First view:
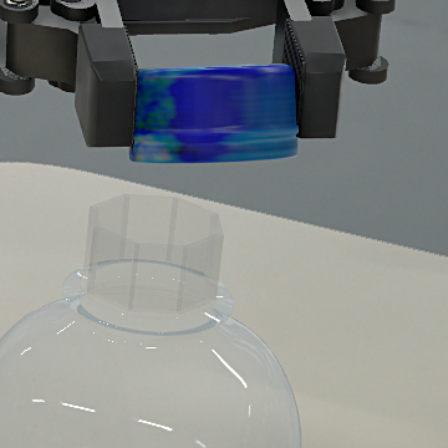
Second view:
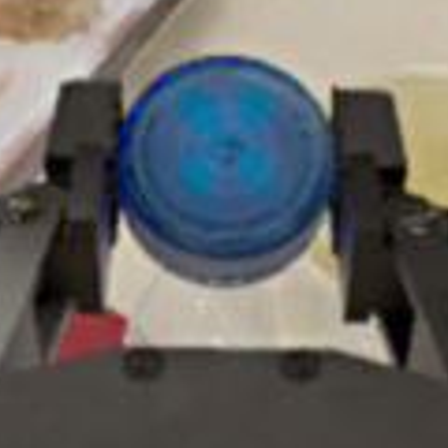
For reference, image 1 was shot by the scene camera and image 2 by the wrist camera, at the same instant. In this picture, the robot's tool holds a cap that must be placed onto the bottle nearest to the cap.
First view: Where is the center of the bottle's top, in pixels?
x=156, y=220
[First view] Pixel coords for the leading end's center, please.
x=213, y=158
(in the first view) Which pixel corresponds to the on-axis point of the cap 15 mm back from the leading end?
x=211, y=77
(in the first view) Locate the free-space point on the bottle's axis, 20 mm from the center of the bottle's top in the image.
x=167, y=120
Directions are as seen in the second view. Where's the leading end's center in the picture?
x=223, y=189
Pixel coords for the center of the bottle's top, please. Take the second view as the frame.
x=289, y=230
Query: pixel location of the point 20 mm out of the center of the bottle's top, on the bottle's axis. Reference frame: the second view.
x=287, y=149
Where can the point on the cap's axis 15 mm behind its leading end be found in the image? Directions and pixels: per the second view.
x=226, y=154
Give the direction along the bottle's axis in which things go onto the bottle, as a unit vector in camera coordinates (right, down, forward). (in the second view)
[0.04, 0.77, 0.64]
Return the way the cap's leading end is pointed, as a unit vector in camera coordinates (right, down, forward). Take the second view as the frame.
[-0.04, 0.51, 0.86]
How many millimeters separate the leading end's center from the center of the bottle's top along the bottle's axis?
12.3 mm
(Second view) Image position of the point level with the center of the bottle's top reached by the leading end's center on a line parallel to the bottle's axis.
x=227, y=238
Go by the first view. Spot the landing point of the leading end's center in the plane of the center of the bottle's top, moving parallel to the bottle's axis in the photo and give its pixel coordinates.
x=206, y=219
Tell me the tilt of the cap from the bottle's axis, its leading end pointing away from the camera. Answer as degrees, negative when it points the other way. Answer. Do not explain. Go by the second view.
19.9
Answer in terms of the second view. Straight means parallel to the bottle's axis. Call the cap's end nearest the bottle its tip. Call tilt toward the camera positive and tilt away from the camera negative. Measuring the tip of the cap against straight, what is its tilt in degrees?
-19.9°
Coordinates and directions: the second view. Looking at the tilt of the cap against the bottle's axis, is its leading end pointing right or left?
left
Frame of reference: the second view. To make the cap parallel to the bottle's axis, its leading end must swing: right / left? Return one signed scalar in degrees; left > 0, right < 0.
-3.8
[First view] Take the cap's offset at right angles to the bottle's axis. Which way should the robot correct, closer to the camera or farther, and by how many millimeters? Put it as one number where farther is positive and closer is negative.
-3.1 mm
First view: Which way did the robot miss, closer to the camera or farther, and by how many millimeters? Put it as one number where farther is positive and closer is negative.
+3.1 mm
